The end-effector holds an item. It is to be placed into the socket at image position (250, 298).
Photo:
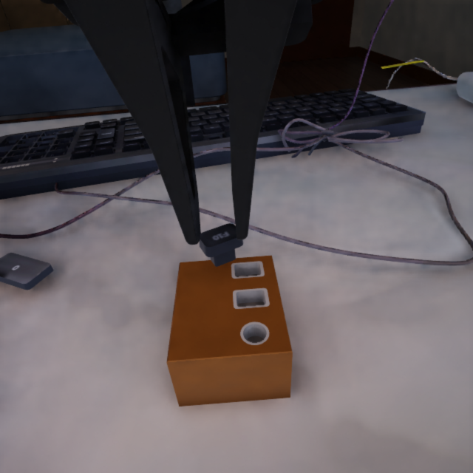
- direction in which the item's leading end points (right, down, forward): [0.08, 0.80, 0.60]
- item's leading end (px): (223, 259)
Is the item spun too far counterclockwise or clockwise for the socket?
Counterclockwise
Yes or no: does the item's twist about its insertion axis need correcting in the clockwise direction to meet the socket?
Yes
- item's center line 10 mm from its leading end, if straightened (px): (221, 237)
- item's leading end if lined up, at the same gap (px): (248, 259)
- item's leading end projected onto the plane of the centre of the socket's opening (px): (227, 297)
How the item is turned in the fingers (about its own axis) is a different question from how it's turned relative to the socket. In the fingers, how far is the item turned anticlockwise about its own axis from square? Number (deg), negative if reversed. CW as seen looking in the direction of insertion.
24
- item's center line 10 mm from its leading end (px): (220, 238)
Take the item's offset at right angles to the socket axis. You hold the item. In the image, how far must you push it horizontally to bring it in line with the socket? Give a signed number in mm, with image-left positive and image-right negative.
-10 mm
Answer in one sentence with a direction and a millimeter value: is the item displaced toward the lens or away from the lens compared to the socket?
It is displaced 1 mm away from the lens.
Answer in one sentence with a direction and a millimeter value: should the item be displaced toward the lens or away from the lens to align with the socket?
It should be displaced 1 mm toward the lens.
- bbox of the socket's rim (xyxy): [235, 289, 266, 307]
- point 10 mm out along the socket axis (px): (249, 280)
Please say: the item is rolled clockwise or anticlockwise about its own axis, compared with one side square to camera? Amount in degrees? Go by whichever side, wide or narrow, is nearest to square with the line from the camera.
20 degrees anticlockwise
